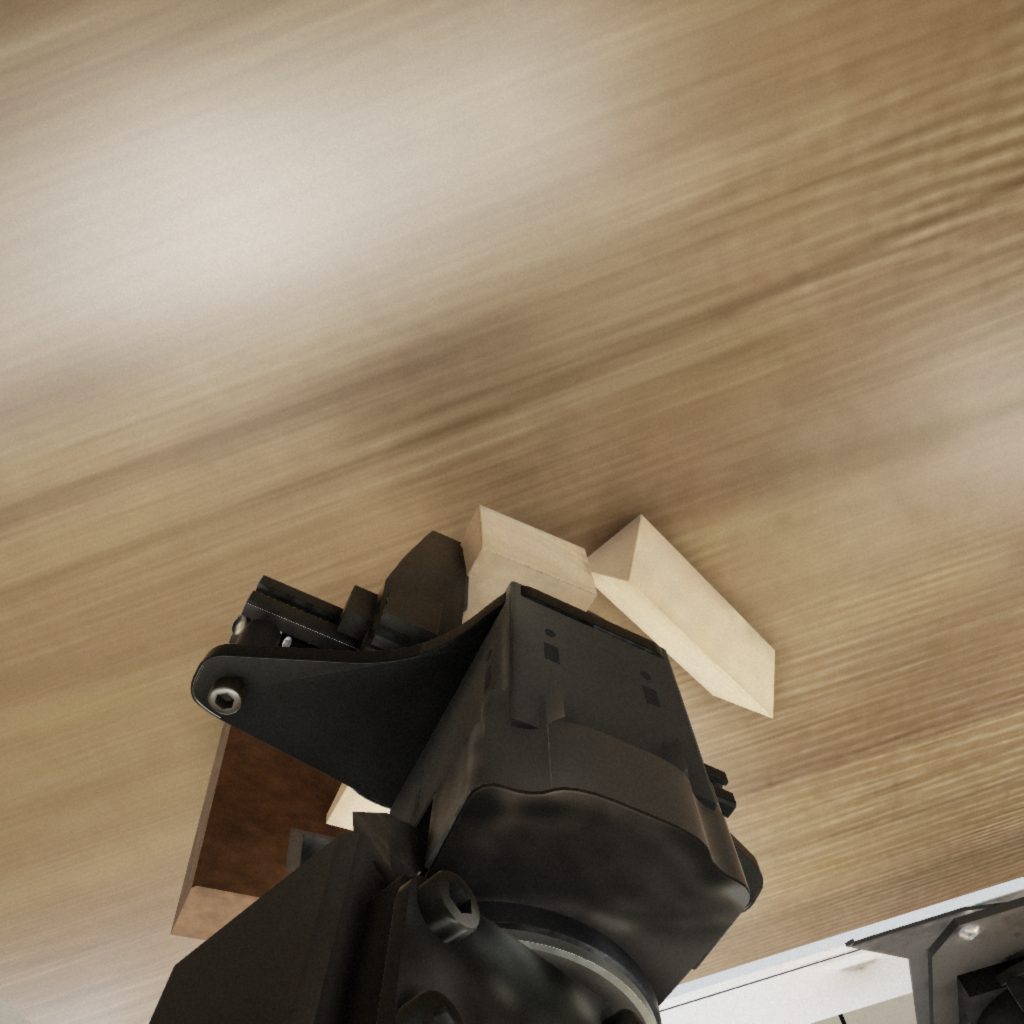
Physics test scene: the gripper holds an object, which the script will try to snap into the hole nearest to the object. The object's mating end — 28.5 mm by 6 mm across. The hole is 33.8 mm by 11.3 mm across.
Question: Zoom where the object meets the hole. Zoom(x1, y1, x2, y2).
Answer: zoom(140, 494, 670, 1024)
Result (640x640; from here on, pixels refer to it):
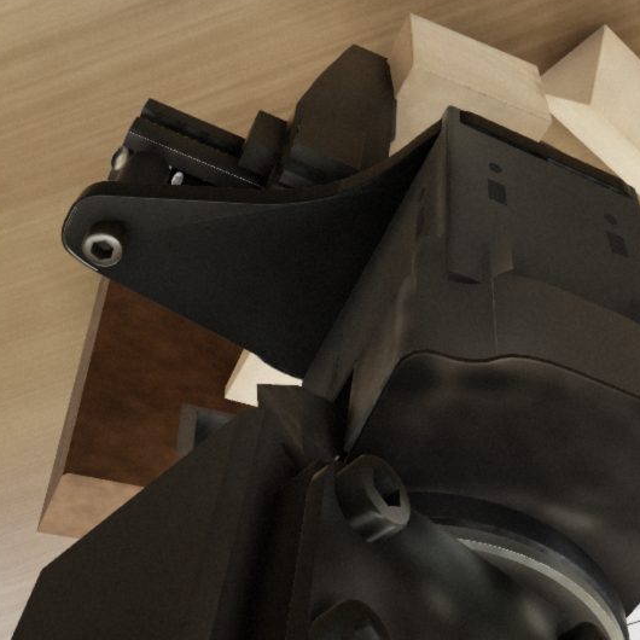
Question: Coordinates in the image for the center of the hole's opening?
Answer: x=267, y=447
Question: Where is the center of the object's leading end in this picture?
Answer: x=287, y=410
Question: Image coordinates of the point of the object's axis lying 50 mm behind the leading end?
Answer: x=386, y=235
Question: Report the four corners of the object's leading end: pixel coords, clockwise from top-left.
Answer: x=225, y=386, x=347, y=420, x=347, y=434, x=223, y=400
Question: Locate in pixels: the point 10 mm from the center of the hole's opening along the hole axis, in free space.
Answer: x=284, y=417
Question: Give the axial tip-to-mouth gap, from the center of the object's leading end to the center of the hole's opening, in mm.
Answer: 15.1 mm
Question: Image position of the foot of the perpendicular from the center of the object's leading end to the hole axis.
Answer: x=293, y=402
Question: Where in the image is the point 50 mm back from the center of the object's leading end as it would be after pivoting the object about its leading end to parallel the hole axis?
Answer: x=383, y=243
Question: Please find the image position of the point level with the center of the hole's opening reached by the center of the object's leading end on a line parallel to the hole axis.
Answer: x=261, y=455
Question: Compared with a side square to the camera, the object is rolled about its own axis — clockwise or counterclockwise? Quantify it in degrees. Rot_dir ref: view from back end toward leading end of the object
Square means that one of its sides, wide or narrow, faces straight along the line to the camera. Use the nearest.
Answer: counterclockwise, 20°
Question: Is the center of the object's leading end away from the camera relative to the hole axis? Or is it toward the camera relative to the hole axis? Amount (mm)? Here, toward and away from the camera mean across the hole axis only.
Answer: toward, 2.9 mm
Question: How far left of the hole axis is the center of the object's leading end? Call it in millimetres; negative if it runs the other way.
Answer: +0.3
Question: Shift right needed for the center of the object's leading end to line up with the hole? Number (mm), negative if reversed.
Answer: +0.3
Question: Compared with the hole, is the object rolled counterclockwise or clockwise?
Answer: clockwise
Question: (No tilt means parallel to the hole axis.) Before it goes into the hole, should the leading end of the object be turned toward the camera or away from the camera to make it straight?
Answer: away
